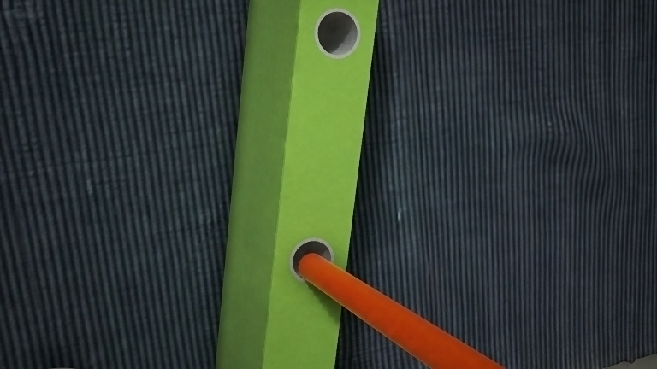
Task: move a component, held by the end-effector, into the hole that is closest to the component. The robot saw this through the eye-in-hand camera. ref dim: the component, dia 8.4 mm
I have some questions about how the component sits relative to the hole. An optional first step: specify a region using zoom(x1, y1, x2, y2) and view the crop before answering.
zoom(270, 210, 370, 310)
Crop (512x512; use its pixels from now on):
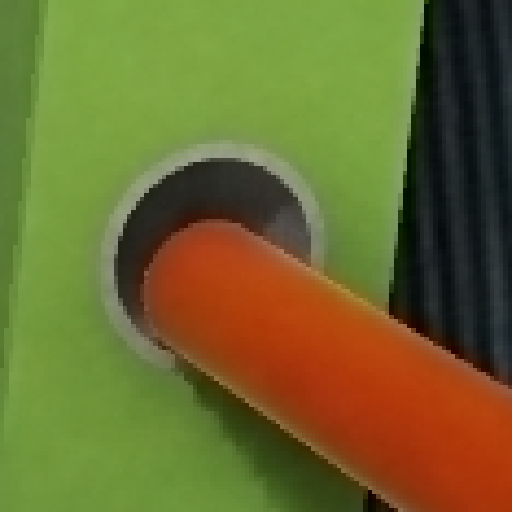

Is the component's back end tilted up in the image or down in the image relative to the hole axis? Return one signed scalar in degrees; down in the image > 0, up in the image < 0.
-0.8

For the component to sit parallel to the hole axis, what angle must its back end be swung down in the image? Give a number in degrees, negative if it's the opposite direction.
0.8

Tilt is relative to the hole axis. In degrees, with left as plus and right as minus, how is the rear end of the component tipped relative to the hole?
-4.4°

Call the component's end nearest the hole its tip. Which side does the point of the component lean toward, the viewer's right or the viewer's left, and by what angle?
The viewer's left, 4.4°

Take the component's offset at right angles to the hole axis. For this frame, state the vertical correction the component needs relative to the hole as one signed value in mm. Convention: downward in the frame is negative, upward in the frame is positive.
+1 mm

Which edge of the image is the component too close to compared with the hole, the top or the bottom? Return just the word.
bottom
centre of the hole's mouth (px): (213, 258)
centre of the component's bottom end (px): (205, 286)
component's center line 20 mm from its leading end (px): (352, 382)
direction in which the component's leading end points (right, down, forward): [-0.43, -0.16, 0.89]
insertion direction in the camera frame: [-0.36, -0.18, 0.92]
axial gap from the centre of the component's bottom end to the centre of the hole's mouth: 1 mm
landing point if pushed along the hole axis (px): (199, 280)
